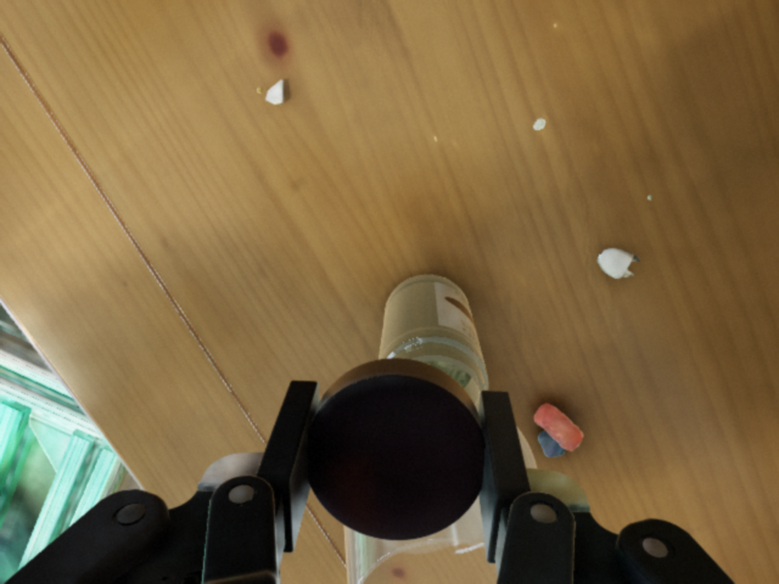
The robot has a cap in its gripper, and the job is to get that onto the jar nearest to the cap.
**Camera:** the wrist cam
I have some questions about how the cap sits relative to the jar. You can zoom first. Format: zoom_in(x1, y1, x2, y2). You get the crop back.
zoom_in(180, 130, 630, 580)
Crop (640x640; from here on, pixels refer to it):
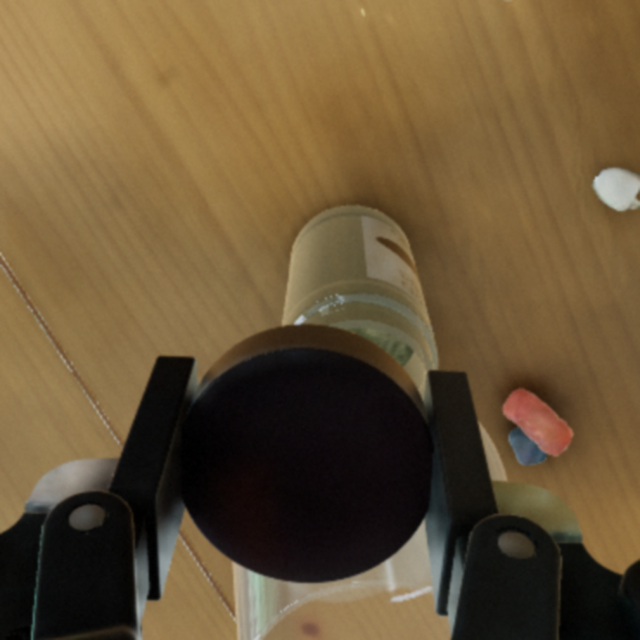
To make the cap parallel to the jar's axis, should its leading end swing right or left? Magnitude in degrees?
0°
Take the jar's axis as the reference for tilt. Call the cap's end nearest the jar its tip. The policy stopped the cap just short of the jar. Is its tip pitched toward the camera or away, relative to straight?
Its tip is pitched away from the camera.
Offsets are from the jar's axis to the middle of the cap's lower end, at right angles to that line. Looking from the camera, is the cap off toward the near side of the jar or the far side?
Near side
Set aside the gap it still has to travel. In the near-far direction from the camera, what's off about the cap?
It's too near the camera.
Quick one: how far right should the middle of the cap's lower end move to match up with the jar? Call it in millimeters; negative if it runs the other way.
10.6
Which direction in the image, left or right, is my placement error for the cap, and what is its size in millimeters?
Left, 10.6 mm
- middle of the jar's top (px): [358, 391]
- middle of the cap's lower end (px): [307, 437]
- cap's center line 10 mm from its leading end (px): [305, 466]
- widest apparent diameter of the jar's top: 158 px
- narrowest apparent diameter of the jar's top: 136 px
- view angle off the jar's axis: 31°
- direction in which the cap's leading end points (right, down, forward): [0.05, -0.24, 0.97]
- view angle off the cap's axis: 29°
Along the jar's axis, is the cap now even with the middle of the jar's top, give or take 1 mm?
no
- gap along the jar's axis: 45.2 mm
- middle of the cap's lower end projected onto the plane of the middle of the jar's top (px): [313, 326]
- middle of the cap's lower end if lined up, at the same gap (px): [365, 517]
